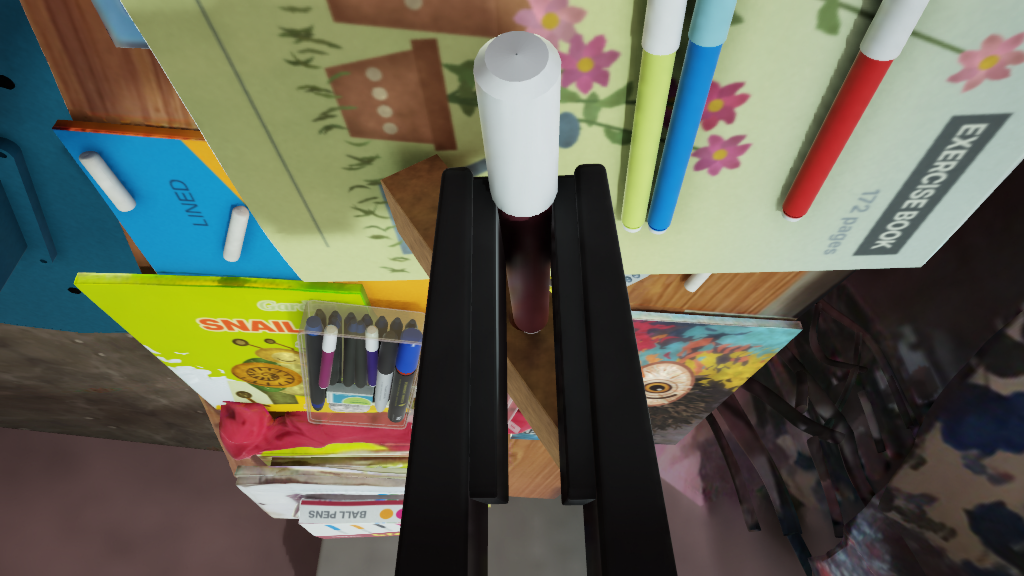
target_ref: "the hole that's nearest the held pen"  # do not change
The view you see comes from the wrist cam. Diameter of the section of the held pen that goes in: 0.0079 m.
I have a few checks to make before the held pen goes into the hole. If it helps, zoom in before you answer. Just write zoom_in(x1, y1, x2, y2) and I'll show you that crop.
zoom_in(450, 230, 600, 380)
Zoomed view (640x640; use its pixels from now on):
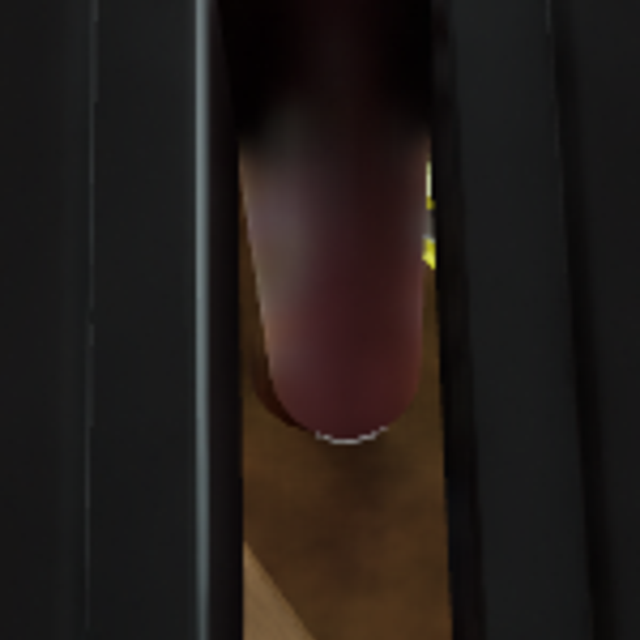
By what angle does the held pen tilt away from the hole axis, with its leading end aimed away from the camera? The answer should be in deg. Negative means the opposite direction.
14.0
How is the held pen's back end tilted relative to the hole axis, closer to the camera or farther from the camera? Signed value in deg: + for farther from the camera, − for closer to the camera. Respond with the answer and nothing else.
-14.0
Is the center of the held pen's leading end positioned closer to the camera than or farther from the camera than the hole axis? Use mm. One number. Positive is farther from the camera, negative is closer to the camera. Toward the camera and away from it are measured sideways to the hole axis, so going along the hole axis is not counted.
-3.4
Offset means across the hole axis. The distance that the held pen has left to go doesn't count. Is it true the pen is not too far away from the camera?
Yes
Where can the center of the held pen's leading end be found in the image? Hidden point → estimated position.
(347, 393)
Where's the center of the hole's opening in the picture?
(330, 363)
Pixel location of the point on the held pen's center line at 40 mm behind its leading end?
(330, 102)
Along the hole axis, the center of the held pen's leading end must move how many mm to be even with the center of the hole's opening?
2.2 mm
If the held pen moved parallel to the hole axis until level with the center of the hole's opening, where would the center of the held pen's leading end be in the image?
(348, 413)
